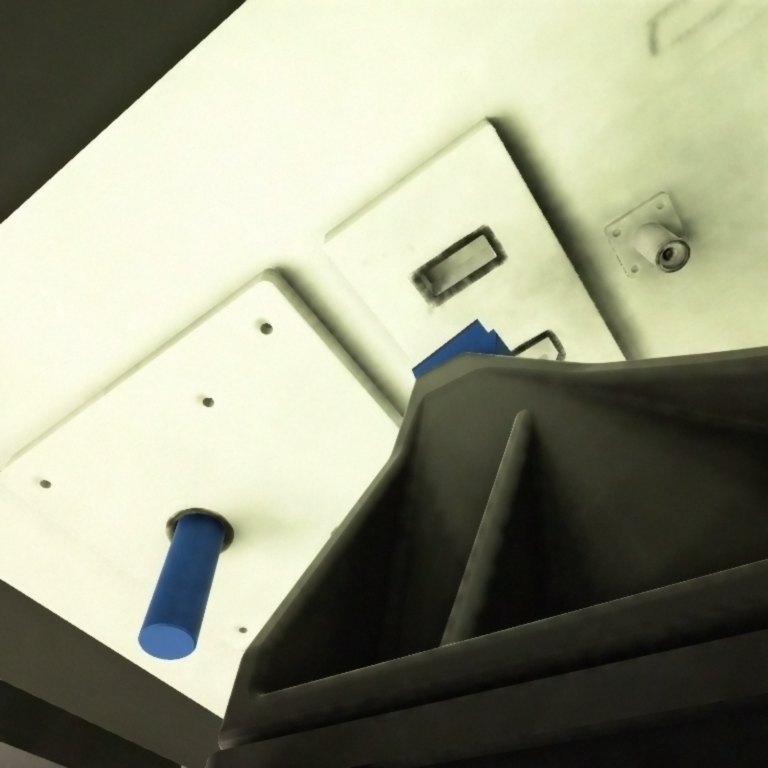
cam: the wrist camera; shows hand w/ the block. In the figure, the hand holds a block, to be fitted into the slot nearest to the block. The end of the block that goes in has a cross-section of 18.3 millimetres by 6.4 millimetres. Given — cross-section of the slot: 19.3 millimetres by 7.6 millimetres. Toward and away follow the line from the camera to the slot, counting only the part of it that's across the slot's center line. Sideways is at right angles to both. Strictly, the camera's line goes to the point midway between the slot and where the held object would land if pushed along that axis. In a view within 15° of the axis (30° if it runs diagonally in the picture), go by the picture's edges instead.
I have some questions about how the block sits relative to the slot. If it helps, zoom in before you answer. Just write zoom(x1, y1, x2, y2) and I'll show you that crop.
zoom(280, 210, 560, 490)
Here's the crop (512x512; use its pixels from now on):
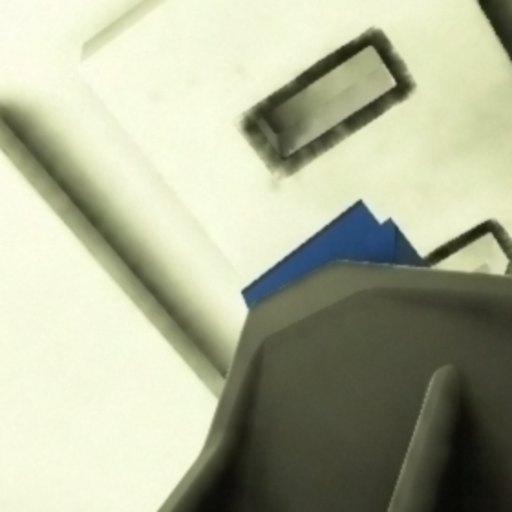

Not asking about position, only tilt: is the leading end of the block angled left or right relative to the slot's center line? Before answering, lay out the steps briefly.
Leading end at (314, 263)
10 mm back along its center line: (335, 299)
If it were straight, that would be at (326, 305)
The difference has a component of 10.3 px right
At about 8.82 px/mm, that's 10.3 / 8.82 = 1.2 mm
Its tail end leans asin(1.2 / 10) = 7° that way, so its leading end points left
Final answer: Left

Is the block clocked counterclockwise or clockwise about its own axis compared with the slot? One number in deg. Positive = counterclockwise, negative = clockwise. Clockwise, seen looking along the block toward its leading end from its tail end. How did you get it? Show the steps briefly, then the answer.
Across its leading end, its midline runs from (255, 308) to (375, 217)
Matched to the slot, that would run from (253, 306) to (377, 219)
So it's rolled about 3° counterclockwise
Final answer: 3

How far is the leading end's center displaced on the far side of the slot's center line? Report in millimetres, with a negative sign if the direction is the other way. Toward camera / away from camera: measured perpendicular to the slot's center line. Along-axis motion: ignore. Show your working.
Leading end at (314, 263), slot at (326, 104)
Gap along the axis ≈ 29.7 mm
Pushed straight in, it lands at (287, 165)
Its miss has a component of 44.2 px to the far side
Scale that way ≈ 6.47 px/mm
Offset = 44.2 / 6.47 = 6.8 mm
Final answer: 6.8

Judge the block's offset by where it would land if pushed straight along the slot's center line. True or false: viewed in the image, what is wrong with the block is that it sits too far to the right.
False

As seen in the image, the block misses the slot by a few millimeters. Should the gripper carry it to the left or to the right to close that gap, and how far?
To the right, 8.0 mm
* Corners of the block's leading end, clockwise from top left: (240, 291), (360, 198), (389, 235), (270, 325)
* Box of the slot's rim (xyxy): [254, 43, 398, 162]
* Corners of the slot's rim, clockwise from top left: (254, 122), (371, 43), (398, 86), (283, 162)
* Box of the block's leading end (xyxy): [240, 198, 389, 325]
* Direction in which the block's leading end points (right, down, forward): [-0.14, -0.46, 0.88]
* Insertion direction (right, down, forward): [-0.04, -0.52, 0.85]
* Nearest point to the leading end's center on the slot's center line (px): (362, 194)
